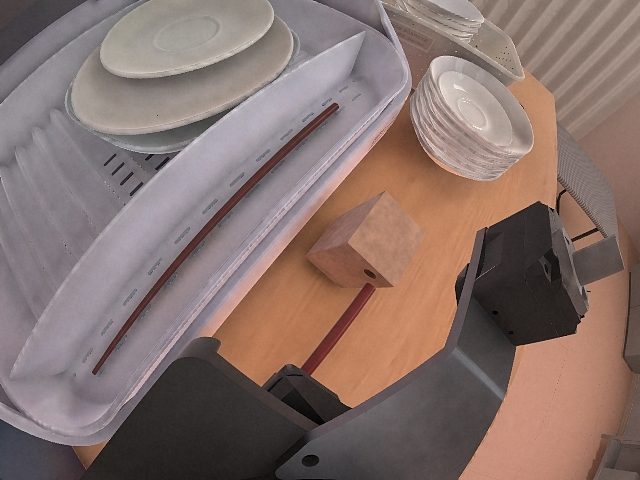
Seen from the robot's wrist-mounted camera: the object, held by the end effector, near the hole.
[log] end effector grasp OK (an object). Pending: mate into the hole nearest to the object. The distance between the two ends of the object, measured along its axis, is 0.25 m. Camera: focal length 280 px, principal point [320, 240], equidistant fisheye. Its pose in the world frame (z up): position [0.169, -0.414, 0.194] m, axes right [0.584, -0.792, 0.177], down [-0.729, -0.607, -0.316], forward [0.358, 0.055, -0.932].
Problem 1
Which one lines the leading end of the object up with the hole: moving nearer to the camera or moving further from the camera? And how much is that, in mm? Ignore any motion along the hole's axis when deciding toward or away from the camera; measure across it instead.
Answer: Nearer, 1.9 mm
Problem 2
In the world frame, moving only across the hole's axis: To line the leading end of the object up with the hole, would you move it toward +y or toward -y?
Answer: +y
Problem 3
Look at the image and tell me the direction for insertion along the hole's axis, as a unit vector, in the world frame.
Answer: [1.00, 0.00, 0.00]
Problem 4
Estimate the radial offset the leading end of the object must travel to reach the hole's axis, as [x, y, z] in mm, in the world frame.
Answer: [0.0, 4.3, 1.2]
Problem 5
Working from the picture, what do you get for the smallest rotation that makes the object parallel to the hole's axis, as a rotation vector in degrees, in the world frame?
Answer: [0, 1, 2]
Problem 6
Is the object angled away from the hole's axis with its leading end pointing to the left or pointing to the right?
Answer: Right
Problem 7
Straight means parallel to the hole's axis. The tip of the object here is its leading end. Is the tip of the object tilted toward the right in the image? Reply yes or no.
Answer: yes
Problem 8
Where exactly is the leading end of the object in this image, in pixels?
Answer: [370, 286]
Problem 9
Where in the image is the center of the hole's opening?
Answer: [370, 274]
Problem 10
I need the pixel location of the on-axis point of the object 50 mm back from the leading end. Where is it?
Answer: [312, 363]
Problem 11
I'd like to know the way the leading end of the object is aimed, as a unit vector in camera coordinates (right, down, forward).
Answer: [0.61, -0.72, 0.34]
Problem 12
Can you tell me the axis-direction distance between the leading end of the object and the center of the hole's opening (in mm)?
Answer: 4.8 mm
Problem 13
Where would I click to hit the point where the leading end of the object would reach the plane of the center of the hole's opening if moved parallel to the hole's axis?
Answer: [375, 279]
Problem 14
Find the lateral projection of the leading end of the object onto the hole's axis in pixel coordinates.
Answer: [365, 281]
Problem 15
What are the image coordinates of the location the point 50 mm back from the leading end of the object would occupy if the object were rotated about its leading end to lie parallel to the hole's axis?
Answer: [315, 365]
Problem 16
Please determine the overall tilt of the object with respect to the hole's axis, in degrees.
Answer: 2 degrees
